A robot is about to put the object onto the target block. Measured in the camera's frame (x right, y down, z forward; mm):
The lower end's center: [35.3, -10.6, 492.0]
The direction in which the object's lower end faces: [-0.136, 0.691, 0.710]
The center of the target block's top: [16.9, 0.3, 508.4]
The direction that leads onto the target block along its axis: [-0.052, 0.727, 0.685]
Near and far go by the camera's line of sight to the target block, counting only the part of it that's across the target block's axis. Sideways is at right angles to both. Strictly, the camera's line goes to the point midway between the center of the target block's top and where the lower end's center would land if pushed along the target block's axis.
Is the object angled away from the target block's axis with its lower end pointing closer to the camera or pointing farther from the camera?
Farther
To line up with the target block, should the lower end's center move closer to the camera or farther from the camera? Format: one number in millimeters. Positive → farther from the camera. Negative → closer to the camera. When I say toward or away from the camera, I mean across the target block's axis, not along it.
2.5
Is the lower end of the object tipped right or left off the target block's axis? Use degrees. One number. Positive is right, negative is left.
-5
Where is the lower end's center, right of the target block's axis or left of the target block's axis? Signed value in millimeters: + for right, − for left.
17.7
